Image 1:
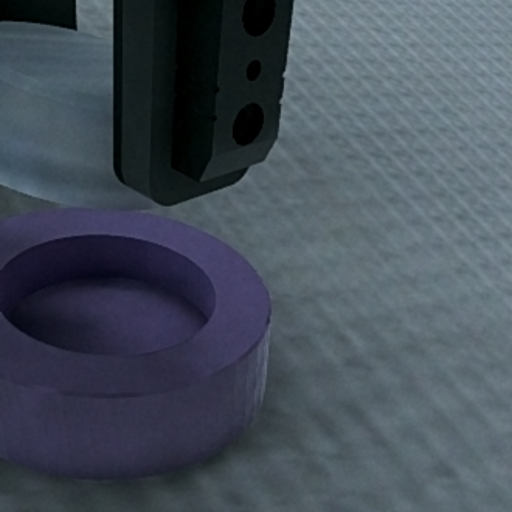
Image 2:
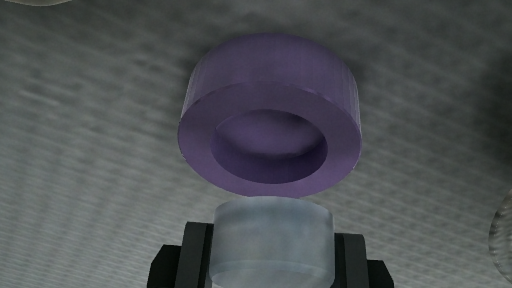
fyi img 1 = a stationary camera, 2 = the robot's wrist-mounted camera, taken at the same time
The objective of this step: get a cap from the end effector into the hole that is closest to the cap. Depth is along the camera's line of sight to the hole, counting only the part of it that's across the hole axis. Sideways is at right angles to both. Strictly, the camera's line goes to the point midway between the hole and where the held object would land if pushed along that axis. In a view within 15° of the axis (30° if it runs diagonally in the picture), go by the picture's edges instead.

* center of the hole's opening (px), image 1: [110, 291]
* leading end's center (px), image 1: [78, 165]
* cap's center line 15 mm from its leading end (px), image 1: [85, 71]
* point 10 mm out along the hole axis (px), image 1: [107, 244]
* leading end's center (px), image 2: [273, 218]
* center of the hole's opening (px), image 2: [268, 150]
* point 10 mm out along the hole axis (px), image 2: [266, 177]
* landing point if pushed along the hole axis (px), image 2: [277, 146]
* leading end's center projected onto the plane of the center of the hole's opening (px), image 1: [88, 289]

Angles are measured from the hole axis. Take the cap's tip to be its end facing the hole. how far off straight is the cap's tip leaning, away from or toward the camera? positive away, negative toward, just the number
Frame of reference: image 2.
-11°

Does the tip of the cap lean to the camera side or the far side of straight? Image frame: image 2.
It leans to the camera side, by 11°.

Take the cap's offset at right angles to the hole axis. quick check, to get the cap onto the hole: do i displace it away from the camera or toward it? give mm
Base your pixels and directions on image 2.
away from the camera, 2.1 mm

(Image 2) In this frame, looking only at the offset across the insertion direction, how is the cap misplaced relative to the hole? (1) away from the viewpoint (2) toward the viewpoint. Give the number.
2

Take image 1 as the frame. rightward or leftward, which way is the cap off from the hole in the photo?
leftward

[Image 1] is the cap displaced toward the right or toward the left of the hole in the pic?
toward the left
